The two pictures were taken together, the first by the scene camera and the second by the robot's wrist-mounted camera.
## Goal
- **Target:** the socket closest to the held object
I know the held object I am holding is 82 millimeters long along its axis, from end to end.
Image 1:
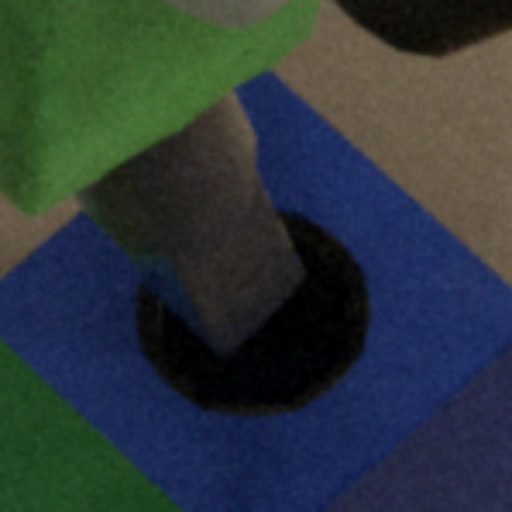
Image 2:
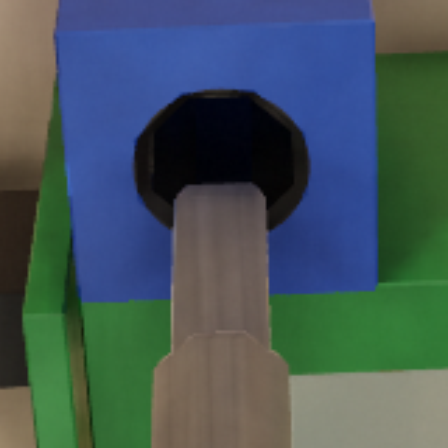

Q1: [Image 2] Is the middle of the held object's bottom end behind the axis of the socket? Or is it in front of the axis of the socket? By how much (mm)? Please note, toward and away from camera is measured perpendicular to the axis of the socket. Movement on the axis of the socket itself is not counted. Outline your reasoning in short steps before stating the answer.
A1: Image 2: leading end at (221, 208), socket at (221, 167)
Image 1: leading end at (232, 293), socket at (252, 311)
Let g be the gap along the axis, d the offset away from image 2's camera, and s the offset to the right in image 2
s ≈ 0.0 mm
In image 2 it looks 3.6 mm out along the axis: 0.48 g + 0.88 d = 3.6
In image 1 it looks 1.3 mm out along the axis: 0.47 g - 0.55 d - 0.69 s = 1.3
Solving: g = 4.6 mm, d = 1.6 mm
Answer: behind, 1.6 mm

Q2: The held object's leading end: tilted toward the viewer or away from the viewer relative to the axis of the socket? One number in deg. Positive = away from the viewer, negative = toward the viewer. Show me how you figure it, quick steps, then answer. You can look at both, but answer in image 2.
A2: If it were straight, the held object would be seen about 30° from end-on
It's seen about 42° from end-on
Its back end leans 42 - 30 = 12° away from the viewer, so its leading end points toward the viewer
Answer: -12
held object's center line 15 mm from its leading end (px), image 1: (190, 213)
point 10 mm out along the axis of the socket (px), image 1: (249, 240)
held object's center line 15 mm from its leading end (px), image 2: (221, 326)
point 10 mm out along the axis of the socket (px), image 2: (221, 223)
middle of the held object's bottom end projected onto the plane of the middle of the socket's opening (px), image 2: (221, 183)
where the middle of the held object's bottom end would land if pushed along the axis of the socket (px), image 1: (234, 324)
